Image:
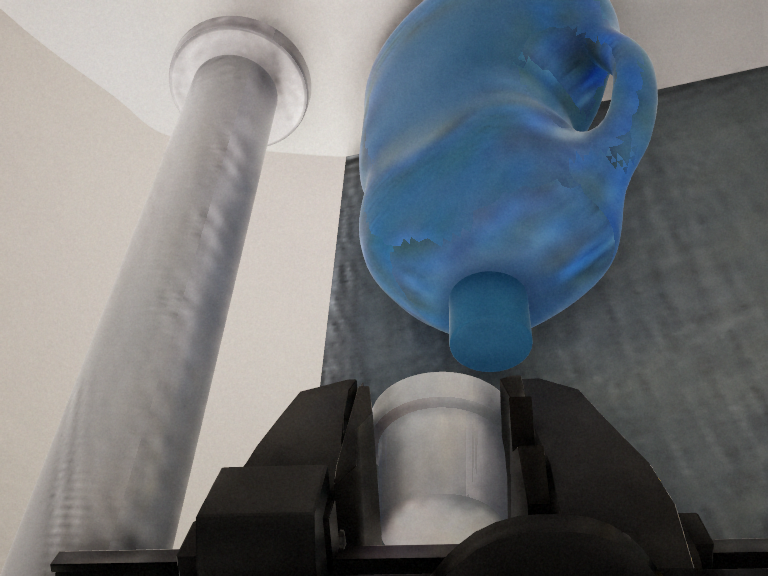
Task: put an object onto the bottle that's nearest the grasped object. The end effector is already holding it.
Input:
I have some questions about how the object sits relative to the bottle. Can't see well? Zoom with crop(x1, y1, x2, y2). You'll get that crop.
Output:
crop(330, 206, 700, 576)
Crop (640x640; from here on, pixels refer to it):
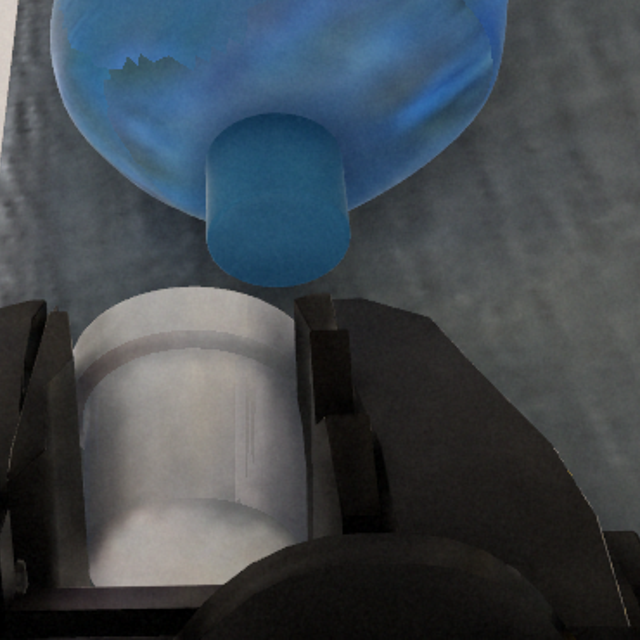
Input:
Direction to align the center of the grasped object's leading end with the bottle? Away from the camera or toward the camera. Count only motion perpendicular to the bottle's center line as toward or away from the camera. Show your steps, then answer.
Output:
Leading end at [194, 372], bottle at [278, 242]
Gap along the axis ≈ 15.5 mm
Pushed straight on, it lands at [193, 259]
Its miss has a component of 14.8 px away from the camera
Scale that way ≈ 6.22 px/mm
Offset = 14.8 / 6.22 = 2.4 mm
Final answer: toward
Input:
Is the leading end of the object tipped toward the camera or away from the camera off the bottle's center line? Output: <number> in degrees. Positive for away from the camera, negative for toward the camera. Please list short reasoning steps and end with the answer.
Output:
Leading end at [194, 372]
20 mm back along its center line: [195, 537]
If it were straight, that would be at [194, 546]
The difference has a component of 8.1 px toward the camera
At about 5.91 px/mm, that's 8.1 / 5.91 = 1.4 mm
Its rear end leans asin(1.4 / 20) = 4° that way, so its leading end points away from the camera
Final answer: 4
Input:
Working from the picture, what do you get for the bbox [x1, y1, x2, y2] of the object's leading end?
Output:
[70, 283, 320, 452]
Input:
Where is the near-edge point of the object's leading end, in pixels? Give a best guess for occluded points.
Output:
[188, 283]
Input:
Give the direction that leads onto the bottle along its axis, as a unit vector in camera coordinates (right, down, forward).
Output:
[0.05, -0.69, 0.73]
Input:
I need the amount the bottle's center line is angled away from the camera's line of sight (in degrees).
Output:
47
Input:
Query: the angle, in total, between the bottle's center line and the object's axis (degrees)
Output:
4
